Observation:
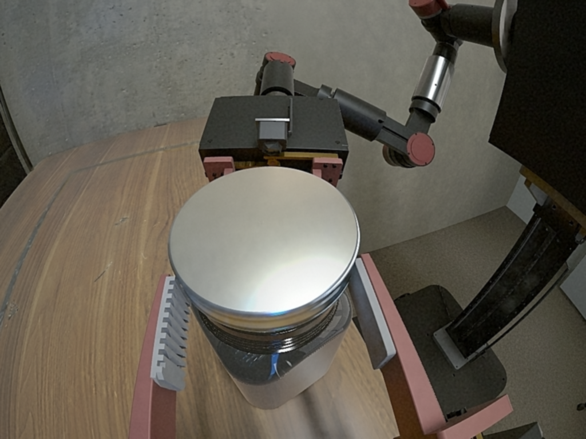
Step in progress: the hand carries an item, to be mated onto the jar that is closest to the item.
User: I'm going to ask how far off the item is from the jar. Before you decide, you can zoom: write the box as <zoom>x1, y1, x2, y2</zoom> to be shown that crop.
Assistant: <zoom>100, 119, 420, 439</zoom>
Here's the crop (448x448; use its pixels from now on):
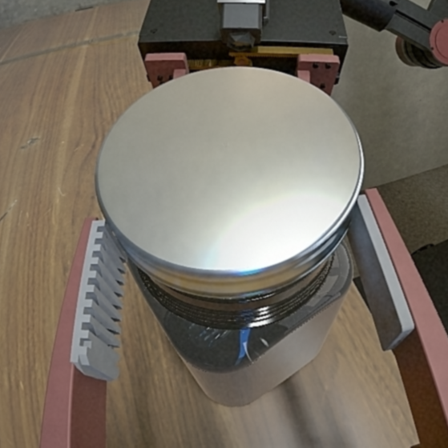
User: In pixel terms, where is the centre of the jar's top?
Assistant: (231, 205)
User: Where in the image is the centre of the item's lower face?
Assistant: (230, 178)
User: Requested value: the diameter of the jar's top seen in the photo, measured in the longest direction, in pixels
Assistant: 211 px
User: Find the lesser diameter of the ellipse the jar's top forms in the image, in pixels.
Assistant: 164 px
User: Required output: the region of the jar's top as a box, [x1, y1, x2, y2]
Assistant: [128, 138, 338, 302]
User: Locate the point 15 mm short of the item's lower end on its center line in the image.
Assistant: (226, 147)
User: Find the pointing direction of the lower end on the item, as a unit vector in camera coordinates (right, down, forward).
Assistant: [0.00, 0.69, 0.73]
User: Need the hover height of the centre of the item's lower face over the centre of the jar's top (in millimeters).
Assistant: 14.0 mm
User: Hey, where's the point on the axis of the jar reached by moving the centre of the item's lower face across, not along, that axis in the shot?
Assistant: (229, 177)
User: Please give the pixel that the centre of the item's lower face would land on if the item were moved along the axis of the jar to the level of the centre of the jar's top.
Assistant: (232, 205)
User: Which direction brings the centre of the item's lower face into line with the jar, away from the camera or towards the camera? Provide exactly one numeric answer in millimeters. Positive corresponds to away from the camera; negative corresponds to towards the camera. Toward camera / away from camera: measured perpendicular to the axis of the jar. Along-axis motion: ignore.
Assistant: +0.3
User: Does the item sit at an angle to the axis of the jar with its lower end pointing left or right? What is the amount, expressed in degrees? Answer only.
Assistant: right, 3°
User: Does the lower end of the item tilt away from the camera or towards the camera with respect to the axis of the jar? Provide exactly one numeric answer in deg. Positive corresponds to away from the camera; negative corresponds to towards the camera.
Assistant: +7
